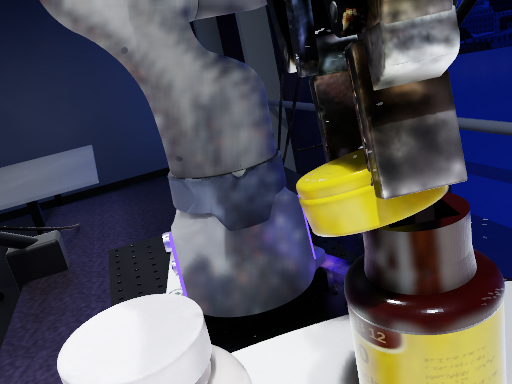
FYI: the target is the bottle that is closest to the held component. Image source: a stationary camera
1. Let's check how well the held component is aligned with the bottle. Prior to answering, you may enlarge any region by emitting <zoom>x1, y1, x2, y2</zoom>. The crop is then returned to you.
<zoom>232, 80, 512, 360</zoom>
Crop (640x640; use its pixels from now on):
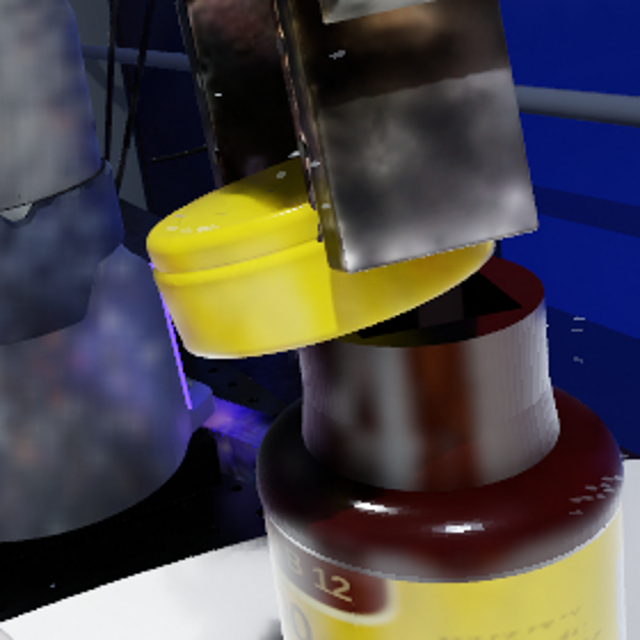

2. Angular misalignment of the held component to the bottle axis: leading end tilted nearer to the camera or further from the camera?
Nearer

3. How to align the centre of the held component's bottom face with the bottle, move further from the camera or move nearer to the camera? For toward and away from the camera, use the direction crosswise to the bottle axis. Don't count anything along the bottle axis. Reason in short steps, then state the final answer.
Leading end at (332, 289), bottle at (413, 294)
Gap along the axis ≈ 7.5 mm
Pushed straight on, it lands at (338, 343)
Its miss has a component of 42.2 px nearer to the camera
Scale that way ≈ 3.09 px/mm
Offset = 42.2 / 3.09 = 13.7 mm
So: Further

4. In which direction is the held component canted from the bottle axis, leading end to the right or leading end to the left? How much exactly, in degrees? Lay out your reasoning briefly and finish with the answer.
Leading end at (332, 289)
10 mm back along its center line: (305, 216)
If it were straight, that would be at (323, 215)
The difference has a component of 18.5 px to the left
At about 8.27 px/mm, that's 18.5 / 8.27 = 2.2 mm
Its rear end leans asin(2.2 / 10) = 13° that way, so its leading end points to the right
So: 13 degrees right

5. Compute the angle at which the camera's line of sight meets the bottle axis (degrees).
67

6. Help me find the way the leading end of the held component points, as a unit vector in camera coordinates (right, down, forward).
[0.37, 0.92, 0.13]

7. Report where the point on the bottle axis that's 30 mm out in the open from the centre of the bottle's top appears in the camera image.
(393, 81)
